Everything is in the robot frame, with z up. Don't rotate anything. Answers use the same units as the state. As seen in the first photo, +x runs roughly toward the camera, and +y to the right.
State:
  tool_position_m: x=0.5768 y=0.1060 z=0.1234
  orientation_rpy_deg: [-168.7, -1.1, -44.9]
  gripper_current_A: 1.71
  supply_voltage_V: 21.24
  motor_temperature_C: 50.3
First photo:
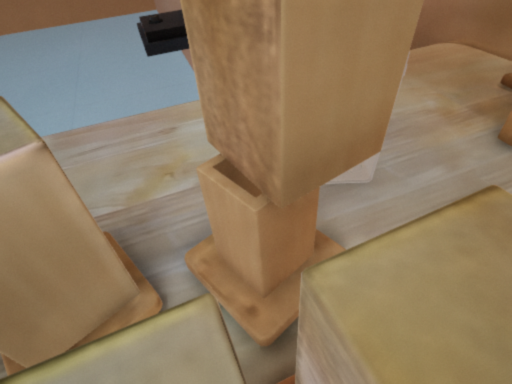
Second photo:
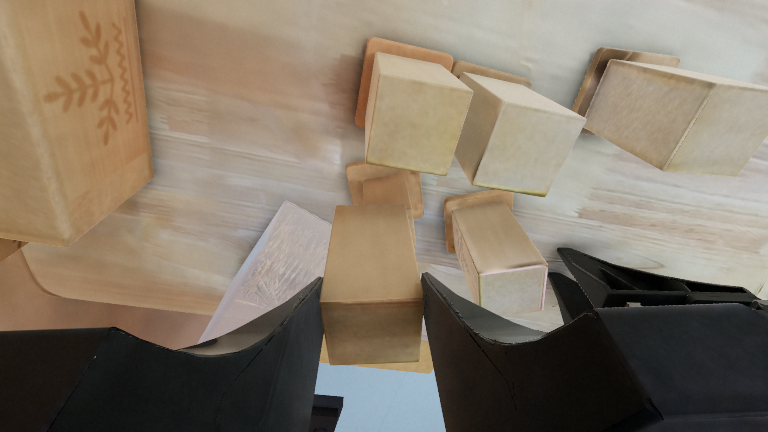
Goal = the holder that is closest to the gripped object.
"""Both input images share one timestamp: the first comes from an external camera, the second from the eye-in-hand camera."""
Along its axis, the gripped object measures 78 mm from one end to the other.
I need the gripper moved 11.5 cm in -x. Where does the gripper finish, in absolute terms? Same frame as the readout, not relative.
x=0.4618 y=0.1060 z=0.1234

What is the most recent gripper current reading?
1.71 A
